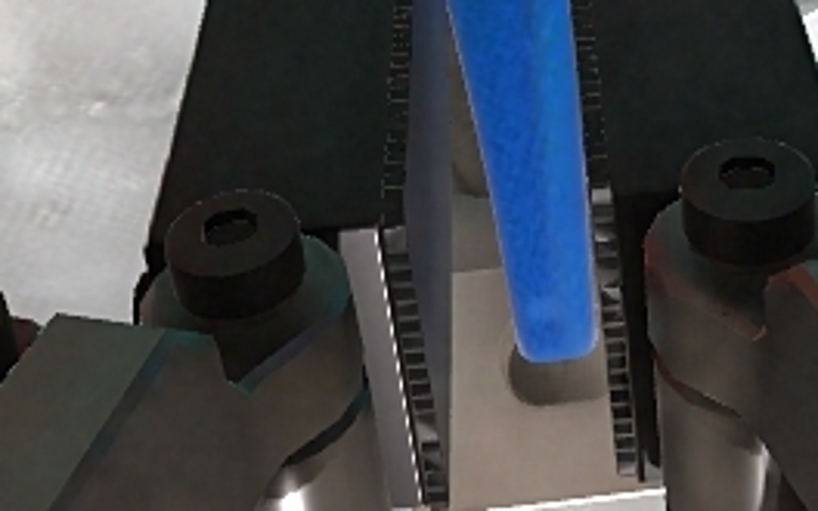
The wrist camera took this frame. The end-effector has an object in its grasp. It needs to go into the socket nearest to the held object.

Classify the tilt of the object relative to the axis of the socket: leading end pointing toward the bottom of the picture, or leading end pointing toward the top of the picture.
Down
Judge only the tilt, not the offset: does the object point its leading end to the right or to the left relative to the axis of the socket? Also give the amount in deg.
Right, 3°
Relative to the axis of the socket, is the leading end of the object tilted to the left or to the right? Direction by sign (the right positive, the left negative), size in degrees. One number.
3
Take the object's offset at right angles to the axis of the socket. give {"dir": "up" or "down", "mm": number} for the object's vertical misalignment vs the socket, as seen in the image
{"dir": "down", "mm": 1}
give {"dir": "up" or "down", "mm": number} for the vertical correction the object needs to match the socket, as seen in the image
{"dir": "up", "mm": 1}
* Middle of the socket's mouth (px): [562, 354]
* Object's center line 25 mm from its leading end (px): [540, 216]
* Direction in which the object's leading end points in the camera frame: [0.10, 0.71, 0.69]
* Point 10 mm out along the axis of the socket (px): [561, 347]
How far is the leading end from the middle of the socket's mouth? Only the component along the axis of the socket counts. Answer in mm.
Can't tell exactly when looking along the axis: roughly 8 to 32 mm. A look from the side would help.
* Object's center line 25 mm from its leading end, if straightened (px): [554, 322]
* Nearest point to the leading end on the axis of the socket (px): [560, 339]
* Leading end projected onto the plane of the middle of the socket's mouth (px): [560, 360]
